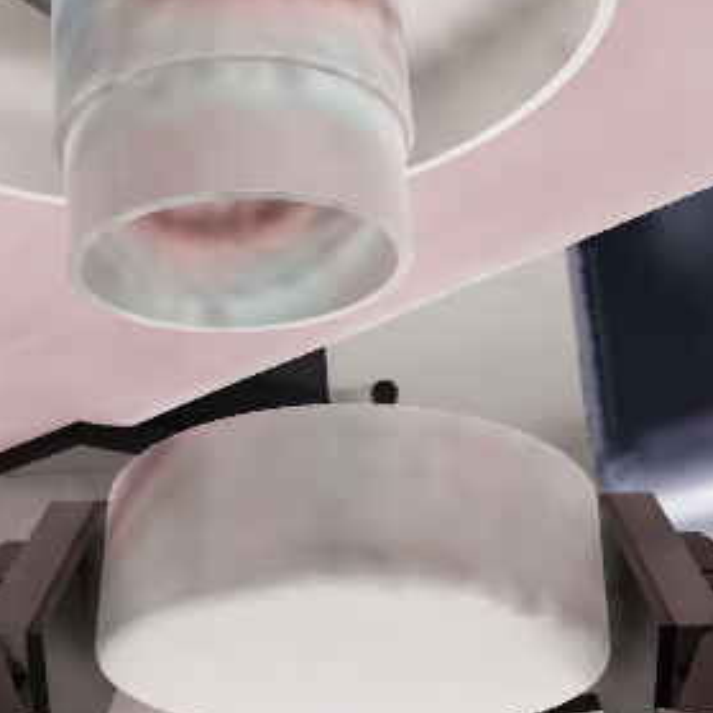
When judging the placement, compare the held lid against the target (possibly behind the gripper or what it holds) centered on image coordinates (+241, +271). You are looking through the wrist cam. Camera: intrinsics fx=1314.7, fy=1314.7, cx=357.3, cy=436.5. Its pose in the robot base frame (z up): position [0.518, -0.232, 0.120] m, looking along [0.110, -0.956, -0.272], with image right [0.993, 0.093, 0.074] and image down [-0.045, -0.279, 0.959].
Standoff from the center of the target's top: 36.7 mm
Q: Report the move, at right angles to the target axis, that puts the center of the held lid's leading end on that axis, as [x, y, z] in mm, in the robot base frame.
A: [-10.9, -13.8, 0.0]
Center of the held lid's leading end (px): [353, 515]
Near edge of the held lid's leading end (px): [360, 401]
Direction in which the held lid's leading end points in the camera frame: [0.00, -0.89, 0.45]
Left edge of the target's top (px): [66, 282]
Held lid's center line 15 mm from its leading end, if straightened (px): [363, 645]
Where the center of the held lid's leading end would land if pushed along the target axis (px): [331, 224]
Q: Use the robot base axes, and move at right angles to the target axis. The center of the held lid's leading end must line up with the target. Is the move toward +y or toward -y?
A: -y
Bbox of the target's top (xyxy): [69, 192, 412, 332]
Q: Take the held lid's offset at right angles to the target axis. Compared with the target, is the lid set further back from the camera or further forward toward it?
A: Further forward
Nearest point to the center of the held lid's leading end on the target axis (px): [256, 544]
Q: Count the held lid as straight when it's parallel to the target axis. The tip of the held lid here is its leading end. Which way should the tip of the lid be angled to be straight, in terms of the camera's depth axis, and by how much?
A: Toward the camera, 11°
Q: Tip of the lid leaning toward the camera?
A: No
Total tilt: 12°
